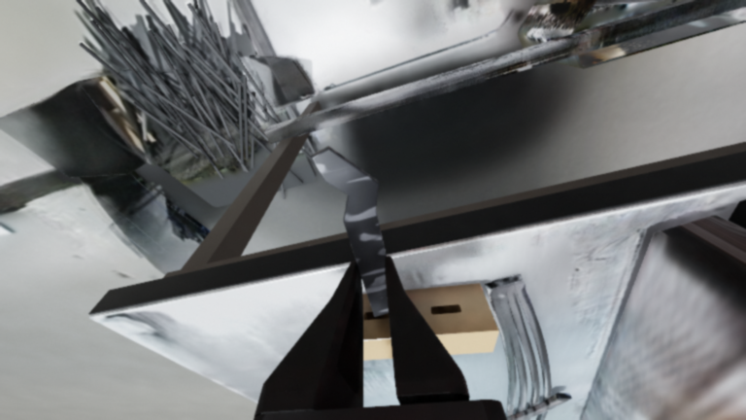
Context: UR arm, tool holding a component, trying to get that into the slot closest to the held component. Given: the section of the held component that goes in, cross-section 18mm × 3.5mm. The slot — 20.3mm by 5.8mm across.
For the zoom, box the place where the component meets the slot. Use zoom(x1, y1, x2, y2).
zoom(330, 230, 430, 330)
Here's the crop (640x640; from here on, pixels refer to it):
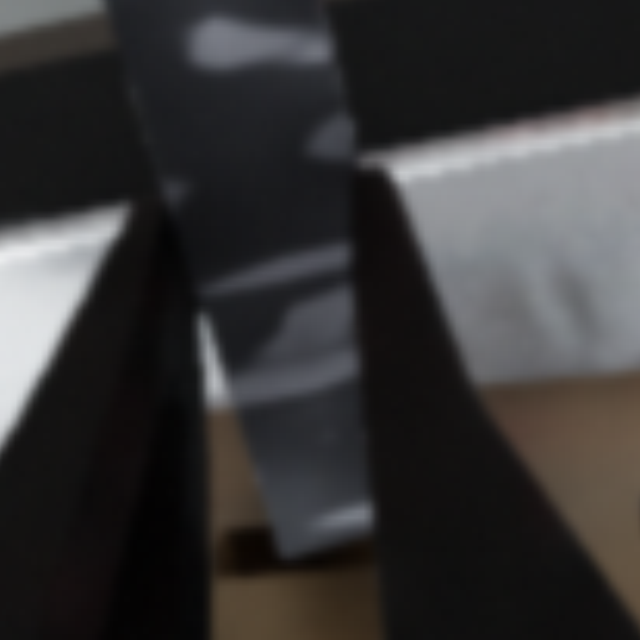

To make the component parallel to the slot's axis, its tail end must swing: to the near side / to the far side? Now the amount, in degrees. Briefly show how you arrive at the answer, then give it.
Leading end at (356, 526)
50 mm back along its center line: (278, 238)
If it were straight, that would be at (285, 237)
The difference has a component of 0.4 px to the far side
At about 8.51 px/mm, that's 0.4 / 8.51 = 0.0 mm
Its tail end leans asin(0.0 / 50) = 0° that way
Final answer: 0°

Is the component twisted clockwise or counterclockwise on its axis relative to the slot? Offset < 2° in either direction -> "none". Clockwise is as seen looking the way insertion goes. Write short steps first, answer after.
Across its leading end, its midline runs from (279, 548) to (433, 503)
Matched to the slot, that would run from (277, 533) to (436, 518)
So it's rolled about 11° counterclockwise
Final answer: counterclockwise

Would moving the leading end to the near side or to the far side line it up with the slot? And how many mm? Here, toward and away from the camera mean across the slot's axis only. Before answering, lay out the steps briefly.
Leading end at (356, 526), slot at (305, 546)
Gap along the axis ≈ 0.8 mm
Pushed straight in, it lands at (357, 530)
Its miss has a component of 1.0 px to the far side
Scale that way ≈ 8.42 px/mm
Offset = 1.0 / 8.42 = 0.1 mm
Final answer: 0.1 mm to the near side

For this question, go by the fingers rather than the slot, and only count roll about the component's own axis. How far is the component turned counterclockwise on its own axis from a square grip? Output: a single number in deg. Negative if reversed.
11

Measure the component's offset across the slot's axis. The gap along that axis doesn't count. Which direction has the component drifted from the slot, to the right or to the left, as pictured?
It has drifted to the right.

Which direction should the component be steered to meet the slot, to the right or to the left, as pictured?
It should be steered to the left.

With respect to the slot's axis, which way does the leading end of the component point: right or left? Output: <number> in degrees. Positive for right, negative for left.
1
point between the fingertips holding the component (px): (272, 223)
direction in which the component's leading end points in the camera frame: [0.18, 0.78, 0.60]
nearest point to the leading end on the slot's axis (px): (304, 543)
